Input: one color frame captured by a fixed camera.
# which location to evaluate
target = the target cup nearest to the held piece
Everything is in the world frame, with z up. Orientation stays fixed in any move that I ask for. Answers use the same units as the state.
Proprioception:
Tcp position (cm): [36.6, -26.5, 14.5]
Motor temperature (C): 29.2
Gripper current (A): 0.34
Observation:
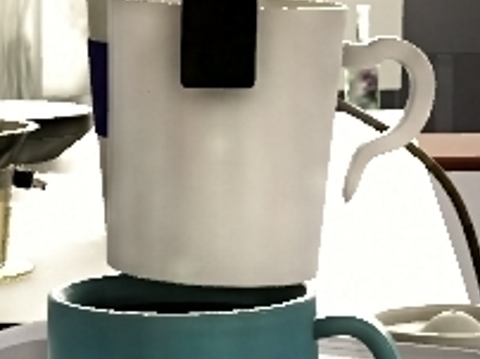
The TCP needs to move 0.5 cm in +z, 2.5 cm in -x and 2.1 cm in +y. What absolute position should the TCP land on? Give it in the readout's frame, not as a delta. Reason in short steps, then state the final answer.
Now at [36.6, -26.5, 14.5]
Move by [-2.5, 2.1, 0.5]
x: 36.6 - 2.5 = 34.1
y: -26.5 + 2.1 = -24.4
z: 14.5 + 0.5 = 15.0
Final answer: [34.1, -24.4, 15.0]

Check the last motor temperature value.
29.2 C
